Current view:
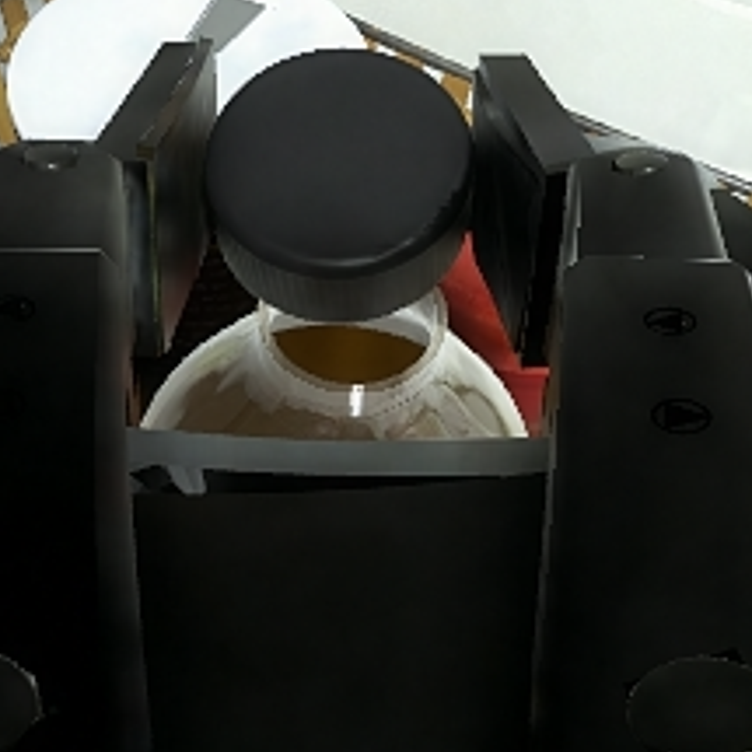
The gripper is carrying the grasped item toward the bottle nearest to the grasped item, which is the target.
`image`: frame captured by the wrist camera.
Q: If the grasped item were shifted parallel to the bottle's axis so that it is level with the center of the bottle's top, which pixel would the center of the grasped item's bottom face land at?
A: (327, 336)
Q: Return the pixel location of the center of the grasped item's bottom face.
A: (342, 208)
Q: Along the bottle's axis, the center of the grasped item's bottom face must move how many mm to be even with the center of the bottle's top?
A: 27.8 mm
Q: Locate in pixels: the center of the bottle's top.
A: (352, 312)
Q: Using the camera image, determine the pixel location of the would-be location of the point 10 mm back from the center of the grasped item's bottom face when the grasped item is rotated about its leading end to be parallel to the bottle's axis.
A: (349, 151)
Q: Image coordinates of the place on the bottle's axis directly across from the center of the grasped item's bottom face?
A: (370, 183)
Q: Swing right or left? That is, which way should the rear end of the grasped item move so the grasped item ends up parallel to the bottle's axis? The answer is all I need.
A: right
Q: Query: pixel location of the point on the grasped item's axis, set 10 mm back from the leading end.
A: (341, 166)
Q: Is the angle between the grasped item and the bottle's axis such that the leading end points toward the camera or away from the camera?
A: away
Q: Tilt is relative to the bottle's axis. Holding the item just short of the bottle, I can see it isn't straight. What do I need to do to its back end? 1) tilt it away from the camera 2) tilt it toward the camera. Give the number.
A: 1
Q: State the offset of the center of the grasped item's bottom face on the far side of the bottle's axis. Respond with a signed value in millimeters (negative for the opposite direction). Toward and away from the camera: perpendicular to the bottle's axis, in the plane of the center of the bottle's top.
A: -4.6
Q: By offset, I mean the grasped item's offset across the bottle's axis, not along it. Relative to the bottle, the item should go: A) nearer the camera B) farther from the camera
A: B
